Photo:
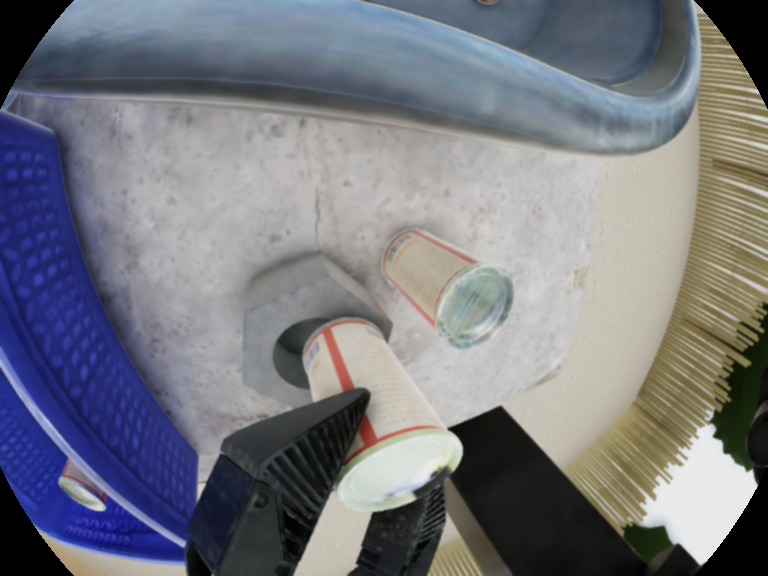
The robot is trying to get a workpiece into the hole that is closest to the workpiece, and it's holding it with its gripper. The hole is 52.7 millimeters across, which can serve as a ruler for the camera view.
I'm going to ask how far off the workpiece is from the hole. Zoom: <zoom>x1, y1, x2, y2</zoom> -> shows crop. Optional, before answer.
<zoom>210, 180, 520, 490</zoom>
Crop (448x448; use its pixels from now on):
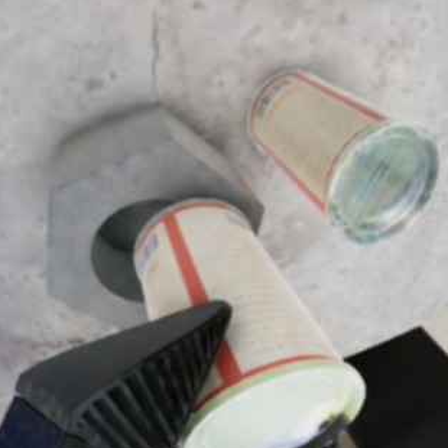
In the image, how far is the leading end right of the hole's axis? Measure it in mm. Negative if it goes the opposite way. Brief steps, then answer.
Leading end at (195, 252), hole at (153, 255)
Gap along the axis ≈ 4.3 mm
Pushed straight in, it lands at (193, 247)
Its miss has a component of 40.1 px right
Scale that way ≈ 2.39 px/mm
Offset = 40.1 / 2.39 = 16.8 mm
So: +16.8
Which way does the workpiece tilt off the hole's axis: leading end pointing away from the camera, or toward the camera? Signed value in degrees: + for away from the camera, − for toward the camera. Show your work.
If it were straight, the workpiece would be seen about 37° from end-on
It's seen about 36° from end-on
Its back end leans 37 - 36 = 1° toward the camera, so its leading end points away from the camera
So: +1
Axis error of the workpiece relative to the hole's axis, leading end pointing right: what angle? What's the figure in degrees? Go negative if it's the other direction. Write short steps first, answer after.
Leading end at (195, 252)
50 mm back along its center line: (233, 337)
If it were straight, that would be at (230, 340)
The difference has a component of 3.1 px right
At about 3.13 px/mm, that's 3.1 / 3.13 = 1.0 mm
Its back end leans asin(1.0 / 50) = 1° that way, so its leading end points left
So: -1
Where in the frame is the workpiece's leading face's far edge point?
(207, 296)
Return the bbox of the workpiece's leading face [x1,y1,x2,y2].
[133, 197, 253, 300]
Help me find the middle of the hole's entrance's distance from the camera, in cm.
17.7 cm
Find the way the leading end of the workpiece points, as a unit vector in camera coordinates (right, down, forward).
[-0.34, -0.35, 0.87]
